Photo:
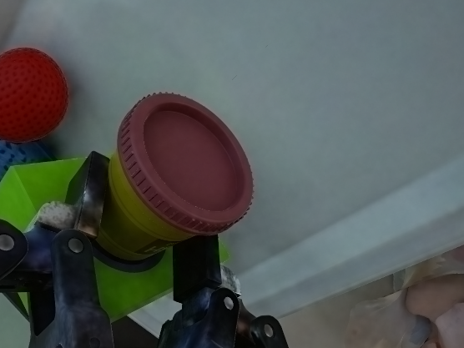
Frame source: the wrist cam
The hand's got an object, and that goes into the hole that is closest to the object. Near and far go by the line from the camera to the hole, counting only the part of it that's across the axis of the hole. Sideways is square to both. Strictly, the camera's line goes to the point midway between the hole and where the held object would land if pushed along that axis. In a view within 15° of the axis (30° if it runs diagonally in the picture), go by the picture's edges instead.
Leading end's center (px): (125, 220)
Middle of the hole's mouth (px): (120, 219)
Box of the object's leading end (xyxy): [84, 182, 161, 260]
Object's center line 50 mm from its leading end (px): (196, 156)
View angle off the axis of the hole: 45.2°
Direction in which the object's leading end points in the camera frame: [-0.54, 0.40, 0.74]
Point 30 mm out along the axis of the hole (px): (162, 181)
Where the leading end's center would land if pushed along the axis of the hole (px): (121, 223)
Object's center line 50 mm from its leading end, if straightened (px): (203, 151)
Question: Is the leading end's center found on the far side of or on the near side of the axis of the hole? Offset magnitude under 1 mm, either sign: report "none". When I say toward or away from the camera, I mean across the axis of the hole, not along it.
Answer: Near side
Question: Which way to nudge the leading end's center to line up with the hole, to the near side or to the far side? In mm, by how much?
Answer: Far side, 2 mm
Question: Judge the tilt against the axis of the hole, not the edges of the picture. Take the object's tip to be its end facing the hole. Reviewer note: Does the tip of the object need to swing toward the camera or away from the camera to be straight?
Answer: The tip needs to swing 6.0° toward the camera.
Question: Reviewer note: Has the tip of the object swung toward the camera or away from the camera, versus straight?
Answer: The tip has swung 6.0° away from the camera.
